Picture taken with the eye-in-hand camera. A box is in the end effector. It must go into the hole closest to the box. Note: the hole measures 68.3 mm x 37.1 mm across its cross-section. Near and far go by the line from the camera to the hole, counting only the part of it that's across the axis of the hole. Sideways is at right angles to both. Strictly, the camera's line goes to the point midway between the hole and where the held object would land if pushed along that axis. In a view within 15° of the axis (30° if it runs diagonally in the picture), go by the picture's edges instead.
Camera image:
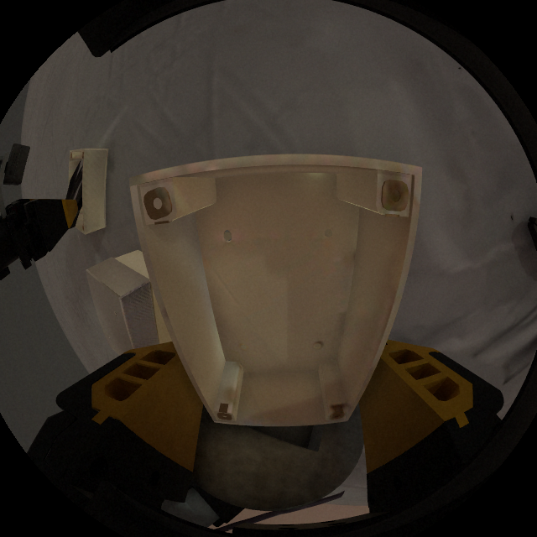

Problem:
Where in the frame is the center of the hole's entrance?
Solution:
[272, 407]

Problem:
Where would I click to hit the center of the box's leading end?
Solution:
[281, 397]

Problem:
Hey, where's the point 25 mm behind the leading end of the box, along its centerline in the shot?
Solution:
[280, 372]

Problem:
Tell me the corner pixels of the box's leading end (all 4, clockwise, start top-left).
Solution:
[225, 370], [336, 368], [347, 421], [214, 422]

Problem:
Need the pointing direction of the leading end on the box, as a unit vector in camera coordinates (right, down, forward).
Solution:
[0.05, 0.89, 0.45]

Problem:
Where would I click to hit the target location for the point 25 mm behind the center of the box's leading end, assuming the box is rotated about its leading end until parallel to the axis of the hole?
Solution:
[294, 372]

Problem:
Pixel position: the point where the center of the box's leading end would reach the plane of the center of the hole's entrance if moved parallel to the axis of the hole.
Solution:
[275, 407]

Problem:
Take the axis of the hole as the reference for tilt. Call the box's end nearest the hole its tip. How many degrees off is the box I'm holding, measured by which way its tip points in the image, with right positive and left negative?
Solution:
13°

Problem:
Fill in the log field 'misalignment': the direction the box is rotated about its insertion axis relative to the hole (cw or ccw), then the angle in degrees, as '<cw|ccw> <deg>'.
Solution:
ccw 18

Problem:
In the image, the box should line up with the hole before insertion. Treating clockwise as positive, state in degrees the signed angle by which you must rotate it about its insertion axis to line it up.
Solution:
+18°

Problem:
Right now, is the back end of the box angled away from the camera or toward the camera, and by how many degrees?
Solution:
Toward the camera, 7 degrees

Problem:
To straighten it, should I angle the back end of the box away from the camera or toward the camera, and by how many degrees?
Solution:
Away from the camera, 7 degrees

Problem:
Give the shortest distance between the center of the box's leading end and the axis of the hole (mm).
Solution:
1.8
